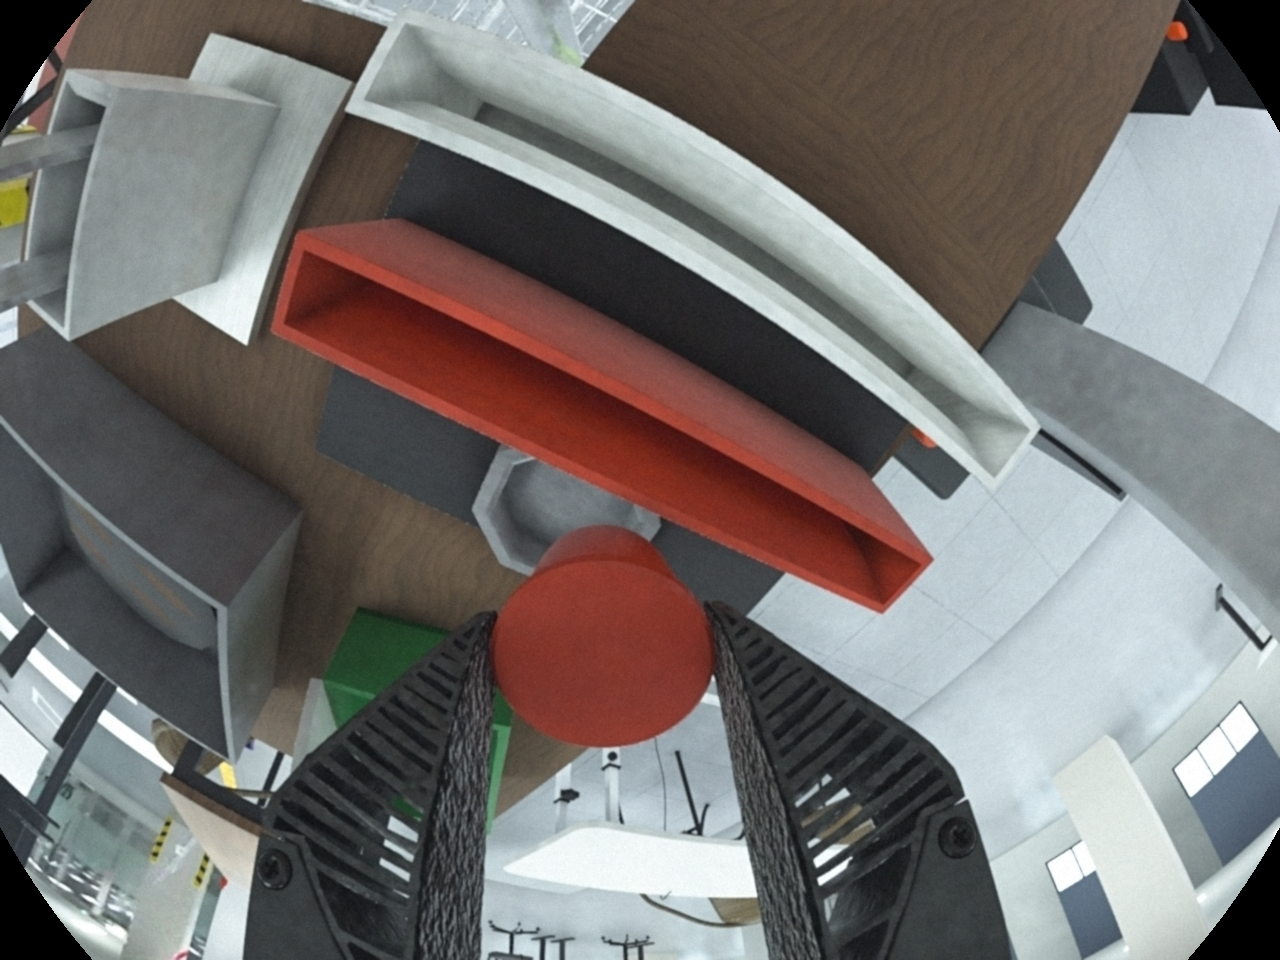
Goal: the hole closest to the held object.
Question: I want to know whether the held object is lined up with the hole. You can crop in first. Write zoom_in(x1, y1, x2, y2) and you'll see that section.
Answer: zoom_in(300, 240, 850, 790)
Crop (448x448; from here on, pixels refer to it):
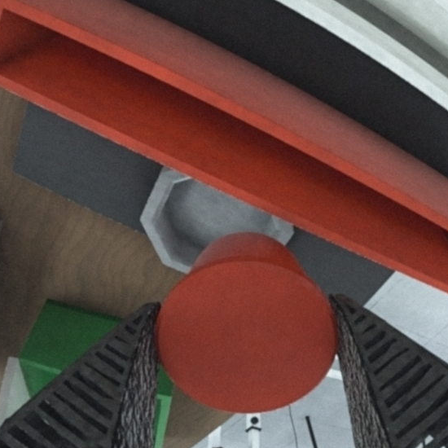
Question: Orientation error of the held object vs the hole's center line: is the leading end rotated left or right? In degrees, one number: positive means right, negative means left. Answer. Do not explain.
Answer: 1
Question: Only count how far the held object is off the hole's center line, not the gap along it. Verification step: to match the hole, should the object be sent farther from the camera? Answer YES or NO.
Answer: YES
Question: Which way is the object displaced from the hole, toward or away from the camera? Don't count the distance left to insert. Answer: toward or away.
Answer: toward
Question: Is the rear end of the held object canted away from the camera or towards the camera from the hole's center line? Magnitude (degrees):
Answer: towards, 18°
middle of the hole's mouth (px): (215, 226)
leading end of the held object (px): (246, 284)
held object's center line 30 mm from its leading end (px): (246, 339)
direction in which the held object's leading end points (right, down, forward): [-0.07, -0.21, 0.98]
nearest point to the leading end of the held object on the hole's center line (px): (206, 298)
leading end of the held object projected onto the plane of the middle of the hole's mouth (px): (248, 214)
